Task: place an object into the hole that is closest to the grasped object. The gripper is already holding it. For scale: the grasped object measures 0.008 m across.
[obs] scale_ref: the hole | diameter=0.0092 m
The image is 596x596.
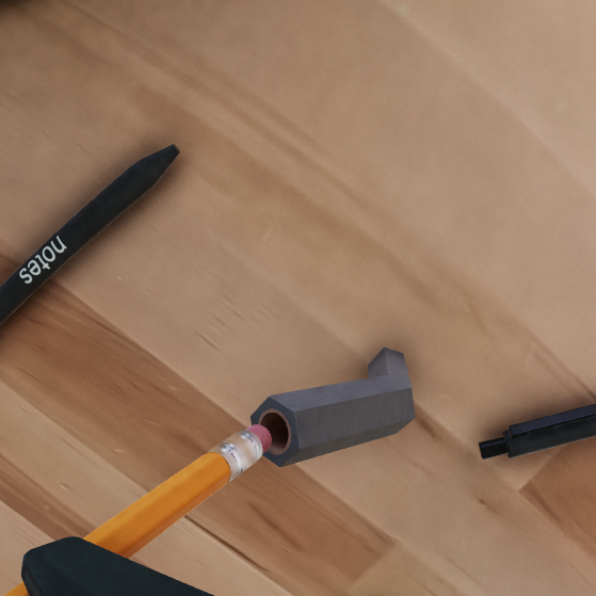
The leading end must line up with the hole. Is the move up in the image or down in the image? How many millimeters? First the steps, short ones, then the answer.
Leading end at (260, 436), hole at (274, 431)
Gap along the axis ≈ 4.7 mm
Pushed straight in, it lands at (274, 433)
Its miss has a component of 1.7 px down in the image
Scale that way ≈ 4.28 px/mm
Offset = 1.7 / 4.28 = 0.4 mm
Answer: 0.4 mm up

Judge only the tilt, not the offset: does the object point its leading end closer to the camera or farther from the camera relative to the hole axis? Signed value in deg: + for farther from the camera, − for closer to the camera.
10

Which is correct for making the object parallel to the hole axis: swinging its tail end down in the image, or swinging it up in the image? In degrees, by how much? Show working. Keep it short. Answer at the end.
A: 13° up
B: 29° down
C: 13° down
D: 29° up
Leading end at (260, 436)
30 mm back along its center line: (182, 492)
If it were straight, that would be at (155, 463)
The difference has a component of 34.8 px down in the image
At about 5.05 px/mm, that's 34.8 / 5.05 = 6.9 mm
Its tail end leans asin(6.9 / 30) = 13° that way, so its leading end points up in the image
Answer: A

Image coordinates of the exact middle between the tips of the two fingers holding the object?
(52, 570)

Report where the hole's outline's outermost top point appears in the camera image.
(269, 412)
